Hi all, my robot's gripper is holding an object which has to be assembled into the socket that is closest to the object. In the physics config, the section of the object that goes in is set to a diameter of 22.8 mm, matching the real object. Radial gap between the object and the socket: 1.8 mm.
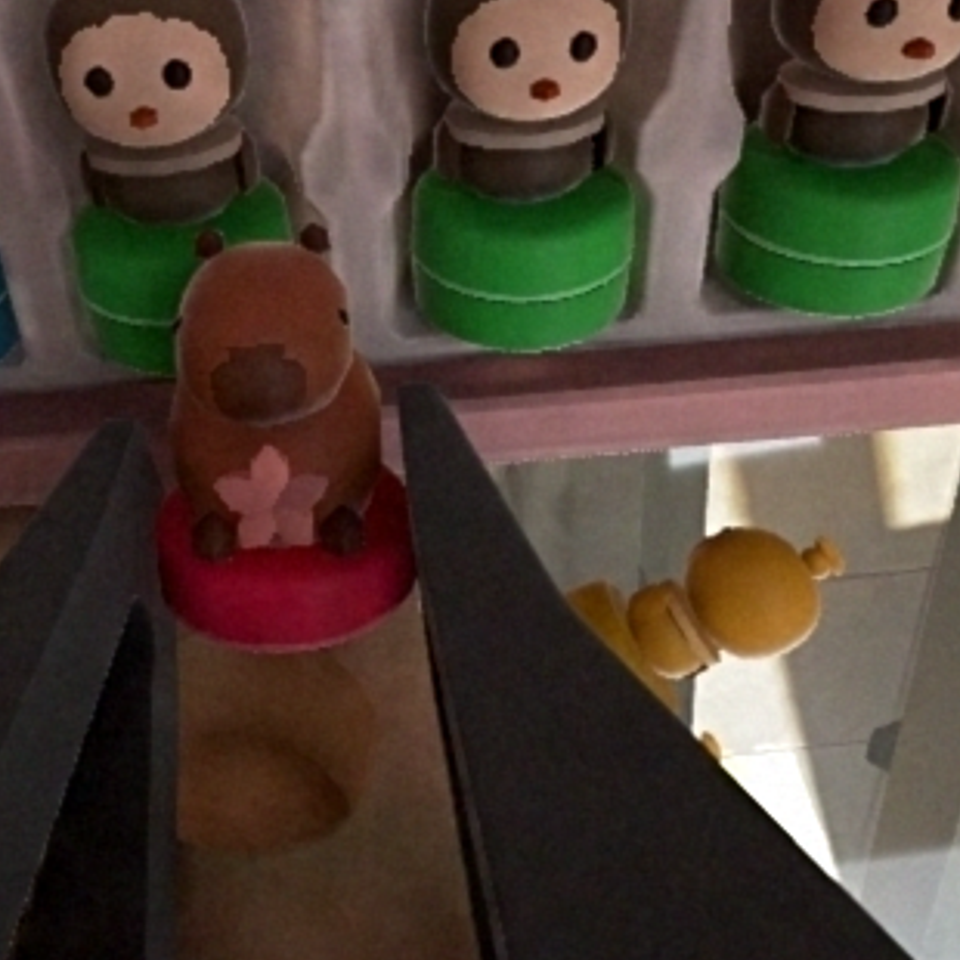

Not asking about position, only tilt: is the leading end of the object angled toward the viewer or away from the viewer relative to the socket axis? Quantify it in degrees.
7° toward
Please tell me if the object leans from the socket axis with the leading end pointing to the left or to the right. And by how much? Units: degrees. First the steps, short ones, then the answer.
Leading end at [289, 565]
30 mm back along its center line: [259, 247]
If it were straight, that would be at [320, 272]
The difference has a component of 63.3 px to the left
At about 13.54 px/mm, that's 63.3 / 13.54 = 4.7 mm
Its back end leans asin(4.7 / 30) = 9° that way, so its leading end points to the right
So: 9° right
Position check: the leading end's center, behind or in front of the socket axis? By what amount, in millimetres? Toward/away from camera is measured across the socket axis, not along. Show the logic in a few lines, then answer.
Leading end at [289, 565], socket at [246, 731]
Gap along the axis ≈ 23.0 mm
Pushed straight in, it lands at [271, 730]
Its miss has a component of 2.9 px away from the viewer
Scale that way ≈ 8.4 px/mm
Offset = 2.9 / 8.4 = 0.3 mm
So: 0.3 mm behind
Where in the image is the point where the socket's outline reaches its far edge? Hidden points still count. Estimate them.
[257, 628]
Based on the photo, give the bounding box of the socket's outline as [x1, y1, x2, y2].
[109, 629, 380, 853]
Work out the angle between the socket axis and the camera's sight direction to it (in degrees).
37
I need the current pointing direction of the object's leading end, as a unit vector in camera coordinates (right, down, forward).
[0.06, 0.87, 0.49]
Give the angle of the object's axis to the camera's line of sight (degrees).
52
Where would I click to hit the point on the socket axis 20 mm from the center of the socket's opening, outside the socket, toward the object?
[258, 589]
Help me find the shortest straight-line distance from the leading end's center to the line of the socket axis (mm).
2.5
